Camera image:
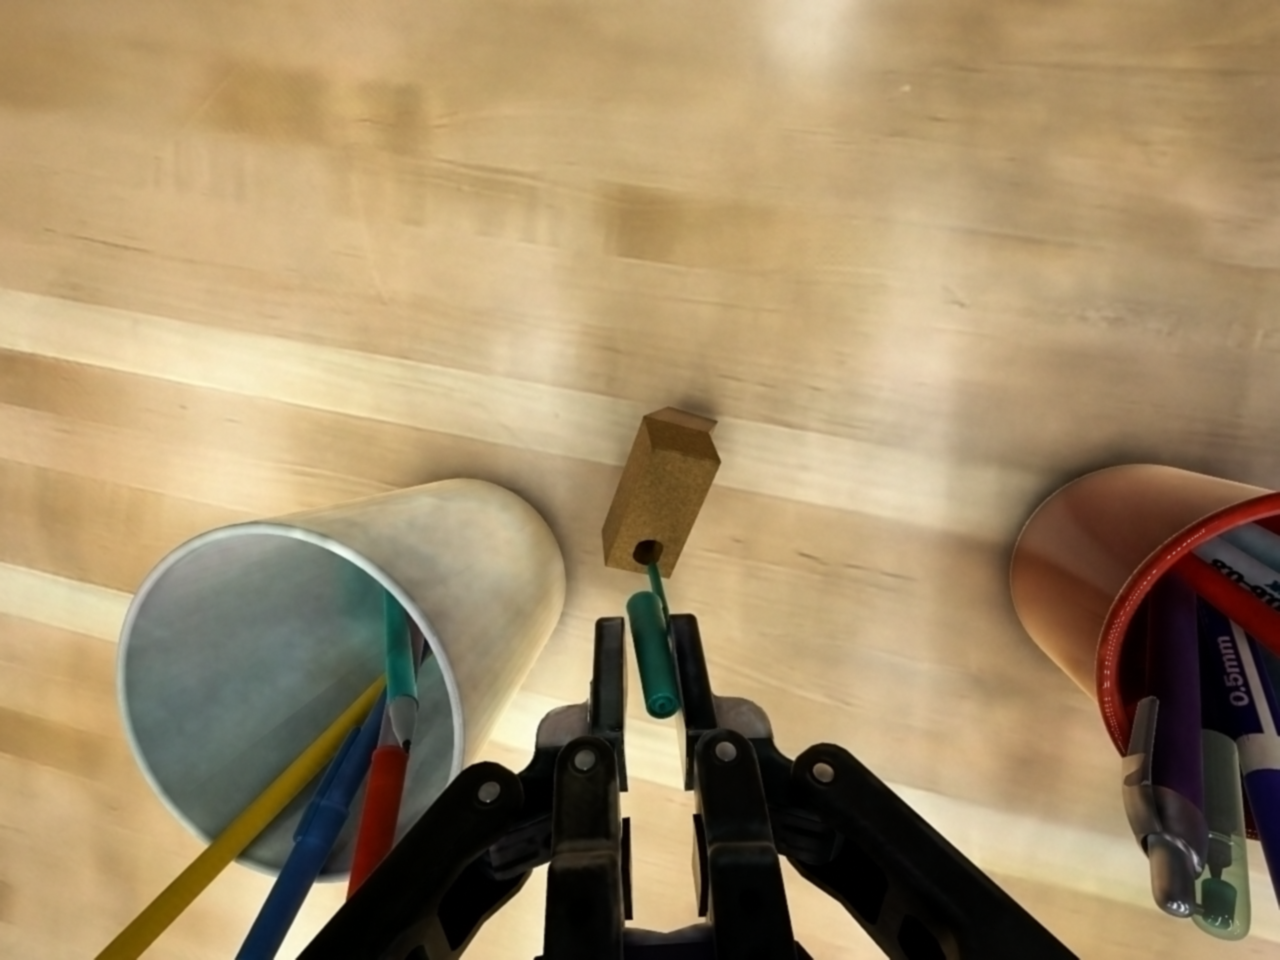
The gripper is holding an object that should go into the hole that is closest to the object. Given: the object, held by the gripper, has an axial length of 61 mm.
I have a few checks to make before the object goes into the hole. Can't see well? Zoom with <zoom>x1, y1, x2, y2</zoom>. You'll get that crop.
<zoom>600, 530, 730, 660</zoom>
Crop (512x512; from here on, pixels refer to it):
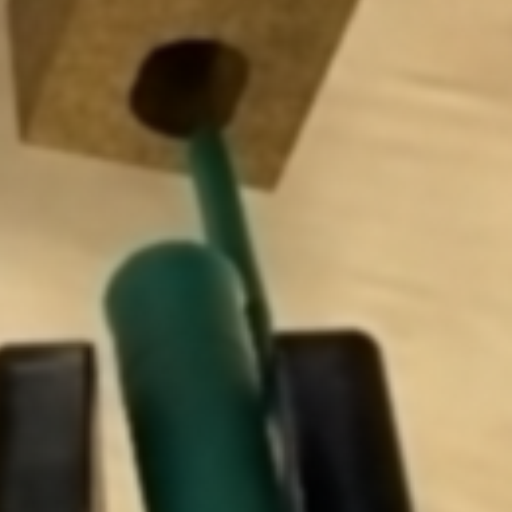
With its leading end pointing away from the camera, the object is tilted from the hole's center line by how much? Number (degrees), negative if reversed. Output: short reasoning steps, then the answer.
Leading end at (203, 140)
30 mm back along its center line: (251, 374)
If it were straight, that would be at (256, 414)
The difference has a component of 38.1 px towards the camera
At about 10.71 px/mm, that's 38.1 / 10.71 = 3.6 mm
Its rear end leans asin(3.6 / 30) = 7° that way, so its leading end points away from the camera
So: 7
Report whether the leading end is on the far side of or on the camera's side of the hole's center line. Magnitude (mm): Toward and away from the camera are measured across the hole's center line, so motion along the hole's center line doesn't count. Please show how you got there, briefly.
Leading end at (203, 140), hole at (188, 88)
Gap along the axis ≈ 2.0 mm
Pushed straight in, it lands at (200, 125)
Its miss has a component of 38.2 px away from the camera
Scale that way ≈ 10.06 px/mm
Offset = 38.2 / 10.06 = 3.8 mm
So: 3.8 mm to the far side
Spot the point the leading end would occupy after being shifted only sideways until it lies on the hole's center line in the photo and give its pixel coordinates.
(191, 104)
